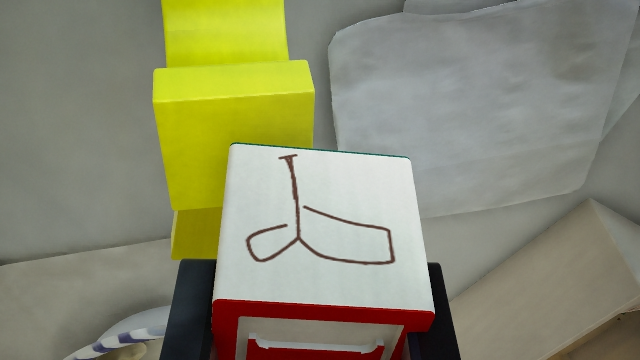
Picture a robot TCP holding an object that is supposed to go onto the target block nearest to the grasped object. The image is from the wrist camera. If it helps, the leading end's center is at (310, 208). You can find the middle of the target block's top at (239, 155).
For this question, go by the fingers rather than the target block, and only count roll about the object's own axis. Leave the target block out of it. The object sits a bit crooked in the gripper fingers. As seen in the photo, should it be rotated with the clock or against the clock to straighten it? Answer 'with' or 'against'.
against
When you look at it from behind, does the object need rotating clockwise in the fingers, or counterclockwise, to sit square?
counterclockwise
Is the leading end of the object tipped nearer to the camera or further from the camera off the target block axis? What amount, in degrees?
nearer, 1°
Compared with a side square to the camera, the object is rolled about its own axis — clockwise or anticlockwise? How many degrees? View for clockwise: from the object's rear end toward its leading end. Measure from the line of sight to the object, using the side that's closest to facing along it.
clockwise, 7°
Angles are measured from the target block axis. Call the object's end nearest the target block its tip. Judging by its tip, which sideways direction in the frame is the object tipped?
Right
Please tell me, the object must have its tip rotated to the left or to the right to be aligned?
To the left.
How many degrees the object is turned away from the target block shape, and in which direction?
5° clockwise
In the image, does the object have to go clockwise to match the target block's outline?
No.
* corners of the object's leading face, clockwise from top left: (229, 141), (411, 156), (376, 263), (224, 253)
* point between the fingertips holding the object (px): (311, 296)
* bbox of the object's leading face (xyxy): [224, 141, 411, 263]
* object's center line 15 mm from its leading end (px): (311, 278)
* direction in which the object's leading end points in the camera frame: [-0.02, -0.73, 0.69]
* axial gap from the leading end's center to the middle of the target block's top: 16 mm
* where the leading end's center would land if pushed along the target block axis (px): (299, 147)
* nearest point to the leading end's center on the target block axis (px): (244, 217)
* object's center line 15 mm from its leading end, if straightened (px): (323, 276)
